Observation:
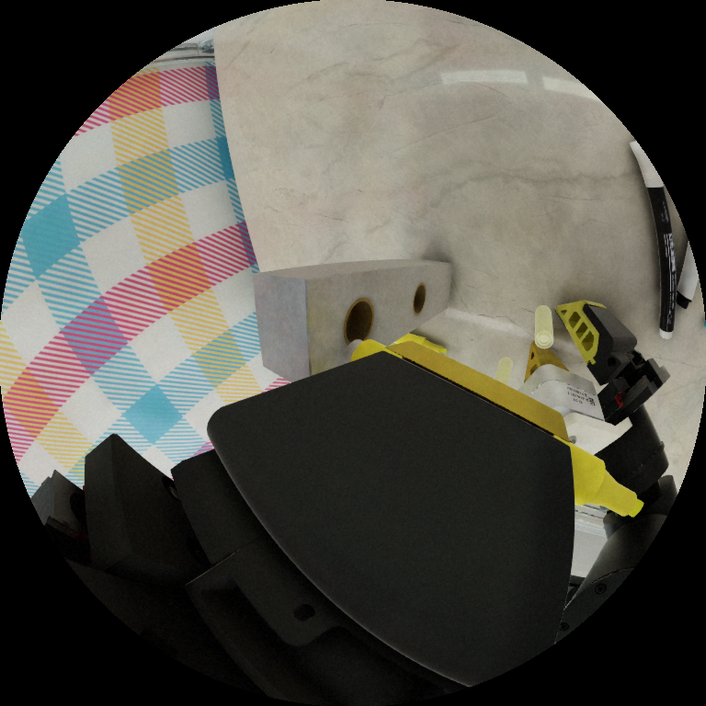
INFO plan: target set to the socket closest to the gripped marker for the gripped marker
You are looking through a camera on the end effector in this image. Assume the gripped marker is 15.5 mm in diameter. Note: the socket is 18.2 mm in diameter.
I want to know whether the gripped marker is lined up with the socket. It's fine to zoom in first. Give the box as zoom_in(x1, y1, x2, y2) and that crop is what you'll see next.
zoom_in(260, 260, 440, 440)
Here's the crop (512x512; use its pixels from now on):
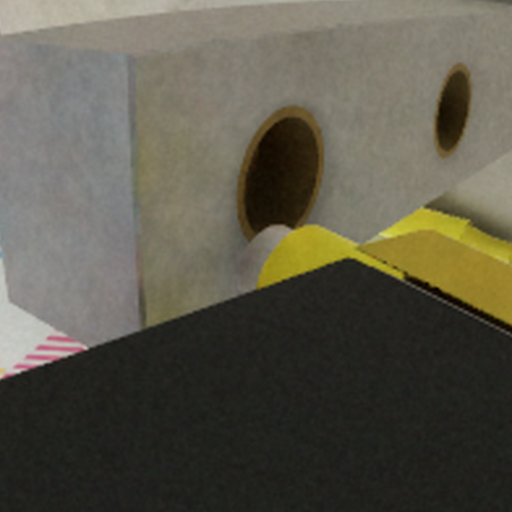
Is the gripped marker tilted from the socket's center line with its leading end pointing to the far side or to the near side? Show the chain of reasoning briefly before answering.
If it were straight, the gripped marker would be seen about 58° from end-on
It's seen about 53° from end-on
Its rear end leans 58 - 53 = 5° to the near side, so its leading end points to the far side
Answer: Far side
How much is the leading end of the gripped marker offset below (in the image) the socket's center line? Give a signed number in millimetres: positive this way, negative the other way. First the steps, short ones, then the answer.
Leading end at (265, 261), socket at (283, 179)
Gap along the axis ≈ 2.1 mm
Pushed straight in, it lands at (253, 257)
Its miss has a component of 83.8 px toward the bottom of the picture
Scale that way ≈ 7.03 px/mm
Offset = 83.8 / 7.03 = 11.9 mm
Answer: +11.9
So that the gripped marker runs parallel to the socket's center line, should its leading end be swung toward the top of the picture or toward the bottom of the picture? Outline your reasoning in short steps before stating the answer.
Leading end at (265, 261)
10 mm back along its center line: (318, 291)
If it were straight, that would be at (325, 282)
The difference has a component of 9.5 px toward the bottom of the picture
At about 7.55 px/mm, that's 9.5 / 7.55 = 1.3 mm
Its rear end leans asin(1.3 / 10) = 7° that way, so its leading end points toward the top of the picture
Answer: Down
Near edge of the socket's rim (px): (248, 164)
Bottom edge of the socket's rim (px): (265, 239)
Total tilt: 9°
